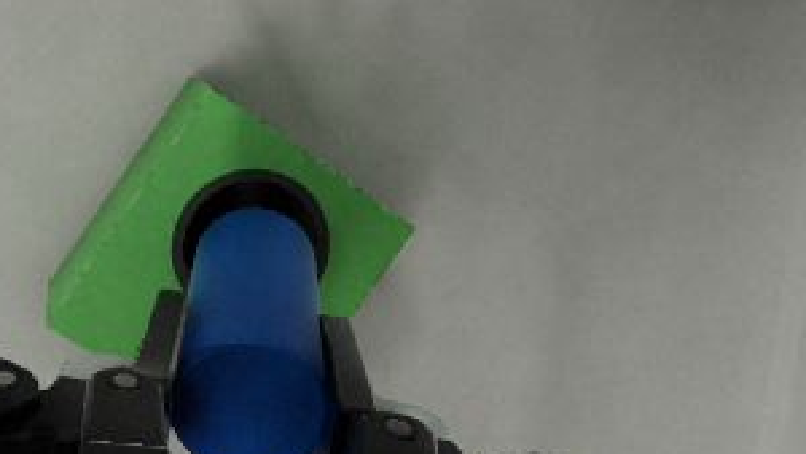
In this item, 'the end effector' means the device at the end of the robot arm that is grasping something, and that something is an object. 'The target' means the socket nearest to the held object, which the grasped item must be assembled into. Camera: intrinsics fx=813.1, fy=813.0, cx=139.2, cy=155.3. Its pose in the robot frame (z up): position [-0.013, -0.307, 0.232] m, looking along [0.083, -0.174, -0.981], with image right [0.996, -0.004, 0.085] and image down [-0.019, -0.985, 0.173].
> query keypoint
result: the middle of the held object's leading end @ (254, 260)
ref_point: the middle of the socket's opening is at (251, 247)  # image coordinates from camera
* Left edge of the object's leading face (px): (195, 255)
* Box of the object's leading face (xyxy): [195, 206, 314, 312]
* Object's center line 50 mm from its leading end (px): (248, 377)
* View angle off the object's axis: 27°
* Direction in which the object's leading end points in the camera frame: [0.15, -0.33, 0.93]
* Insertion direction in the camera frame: [-0.09, -0.17, 0.98]
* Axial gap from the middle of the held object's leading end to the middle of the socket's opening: 4.3 mm
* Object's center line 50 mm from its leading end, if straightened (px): (313, 339)
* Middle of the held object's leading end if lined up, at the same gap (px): (255, 252)
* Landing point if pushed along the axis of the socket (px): (250, 255)

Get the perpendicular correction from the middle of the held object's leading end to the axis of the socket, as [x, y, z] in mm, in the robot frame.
[0.1, 2.1, 0.0]

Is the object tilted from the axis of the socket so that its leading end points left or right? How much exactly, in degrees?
Right, 14°

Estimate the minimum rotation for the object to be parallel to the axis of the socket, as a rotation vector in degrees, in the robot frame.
[-9, 14, 0]

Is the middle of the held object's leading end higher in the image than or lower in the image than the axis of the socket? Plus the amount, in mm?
Lower, 2.1 mm

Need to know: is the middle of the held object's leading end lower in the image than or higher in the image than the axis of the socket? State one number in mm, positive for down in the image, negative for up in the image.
+2.1

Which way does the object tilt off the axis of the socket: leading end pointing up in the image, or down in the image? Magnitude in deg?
Up, 9°

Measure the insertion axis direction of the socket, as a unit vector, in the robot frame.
[0.00, 0.00, -1.00]
